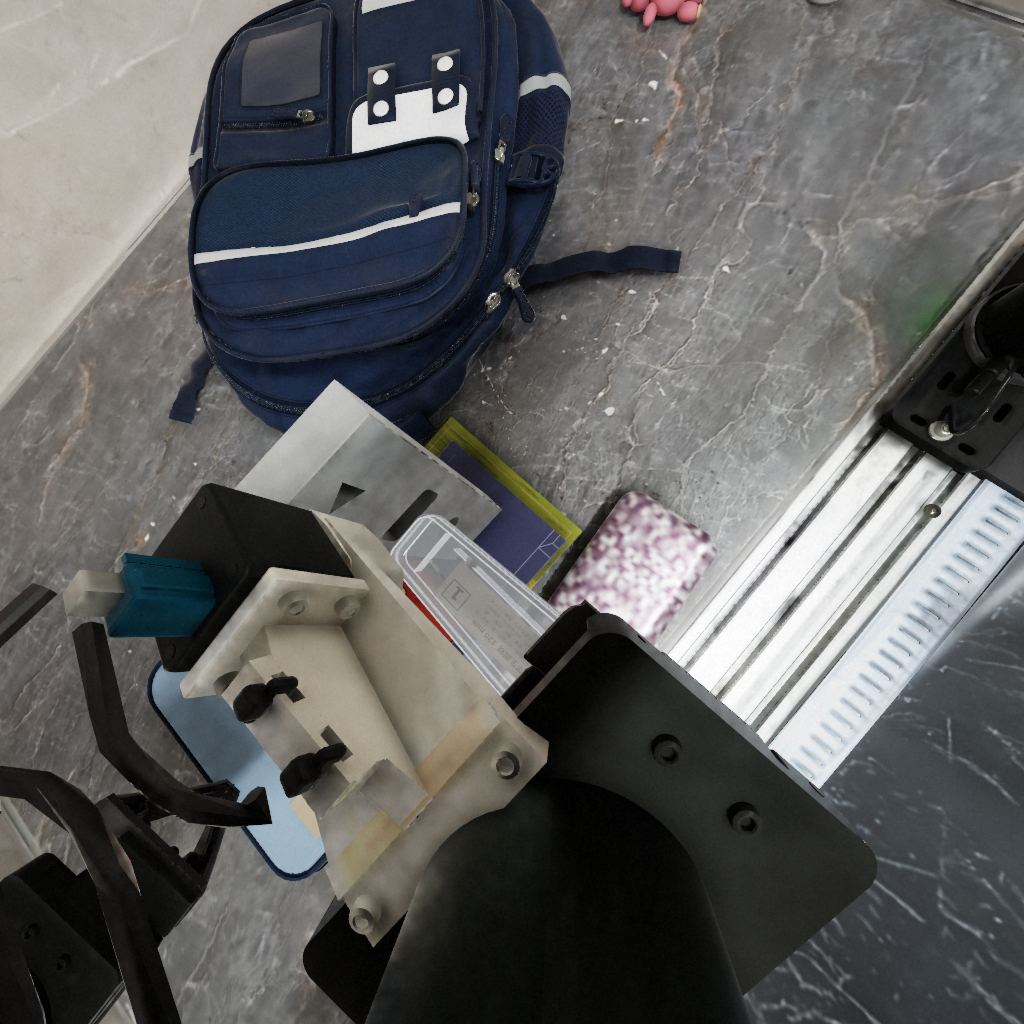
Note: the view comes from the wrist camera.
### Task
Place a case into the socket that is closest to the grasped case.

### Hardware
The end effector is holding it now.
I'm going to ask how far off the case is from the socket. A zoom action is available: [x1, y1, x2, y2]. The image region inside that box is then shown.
[260, 380, 560, 680]
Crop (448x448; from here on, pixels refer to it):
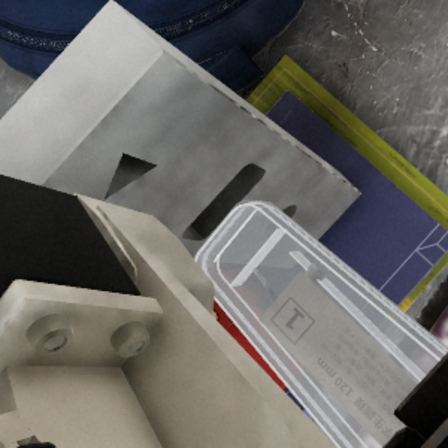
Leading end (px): (224, 228)
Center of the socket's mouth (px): (225, 203)
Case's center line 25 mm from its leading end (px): (278, 283)
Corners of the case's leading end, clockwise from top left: (238, 196), (260, 198), (211, 258), (186, 260)
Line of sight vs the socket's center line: 68°
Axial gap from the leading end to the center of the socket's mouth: 9.4 mm
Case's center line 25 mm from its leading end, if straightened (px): (277, 284)
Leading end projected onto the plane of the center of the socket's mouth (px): (204, 208)
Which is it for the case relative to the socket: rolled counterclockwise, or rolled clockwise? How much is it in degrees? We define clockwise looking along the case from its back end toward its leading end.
7° counterclockwise
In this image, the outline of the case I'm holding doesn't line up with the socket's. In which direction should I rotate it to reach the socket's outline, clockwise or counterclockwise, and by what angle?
Clockwise, 7°.
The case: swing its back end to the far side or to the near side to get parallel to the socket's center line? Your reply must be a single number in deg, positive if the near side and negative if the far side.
0
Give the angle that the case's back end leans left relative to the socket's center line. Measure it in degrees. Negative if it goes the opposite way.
-1
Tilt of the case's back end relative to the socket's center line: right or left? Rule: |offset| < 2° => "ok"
ok
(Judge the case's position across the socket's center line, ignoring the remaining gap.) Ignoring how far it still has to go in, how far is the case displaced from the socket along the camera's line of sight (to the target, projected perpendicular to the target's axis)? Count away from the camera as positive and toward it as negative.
-8.1 mm
